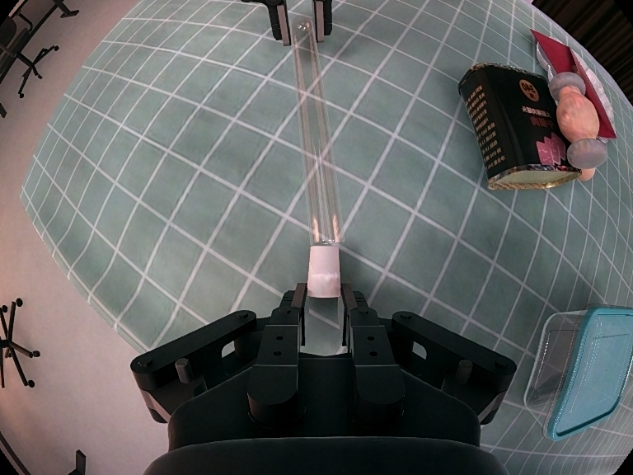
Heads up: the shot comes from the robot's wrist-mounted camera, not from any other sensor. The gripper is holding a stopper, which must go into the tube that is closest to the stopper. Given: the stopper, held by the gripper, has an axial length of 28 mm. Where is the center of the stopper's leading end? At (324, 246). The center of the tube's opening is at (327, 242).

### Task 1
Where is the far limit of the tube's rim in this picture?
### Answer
(327, 244)
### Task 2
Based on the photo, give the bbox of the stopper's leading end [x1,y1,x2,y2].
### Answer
[310, 245, 338, 247]
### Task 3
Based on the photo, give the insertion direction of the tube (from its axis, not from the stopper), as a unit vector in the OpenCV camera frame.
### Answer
[-0.10, -0.99, 0.11]
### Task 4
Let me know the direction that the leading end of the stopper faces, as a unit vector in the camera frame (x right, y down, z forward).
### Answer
[0.02, -1.00, 0.09]
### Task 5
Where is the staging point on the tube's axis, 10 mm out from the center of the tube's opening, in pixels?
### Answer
(329, 260)
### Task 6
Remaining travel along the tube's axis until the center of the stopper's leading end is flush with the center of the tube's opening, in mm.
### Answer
1.8 mm
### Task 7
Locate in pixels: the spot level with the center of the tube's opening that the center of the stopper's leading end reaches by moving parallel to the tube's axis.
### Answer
(324, 243)
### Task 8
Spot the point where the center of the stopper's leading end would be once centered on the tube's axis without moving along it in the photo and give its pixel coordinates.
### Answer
(327, 246)
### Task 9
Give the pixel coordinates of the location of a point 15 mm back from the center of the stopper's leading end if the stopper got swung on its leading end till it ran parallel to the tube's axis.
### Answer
(327, 272)
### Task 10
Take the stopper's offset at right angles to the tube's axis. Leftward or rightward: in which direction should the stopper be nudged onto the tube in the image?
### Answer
Rightward
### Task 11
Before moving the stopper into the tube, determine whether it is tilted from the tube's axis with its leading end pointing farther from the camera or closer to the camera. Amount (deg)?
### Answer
1 degree closer
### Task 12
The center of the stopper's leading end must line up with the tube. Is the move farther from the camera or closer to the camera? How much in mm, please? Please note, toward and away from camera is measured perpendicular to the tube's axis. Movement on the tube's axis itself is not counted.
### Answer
Can't tell exactly from this view: somewhere between 8.0 mm closer and 19.0 mm farther. I'd look again from closer, or from another side.
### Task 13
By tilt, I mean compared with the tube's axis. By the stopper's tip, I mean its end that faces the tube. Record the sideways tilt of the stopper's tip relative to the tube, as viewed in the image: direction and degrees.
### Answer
Right, 7°
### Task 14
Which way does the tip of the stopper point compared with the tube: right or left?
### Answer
Right
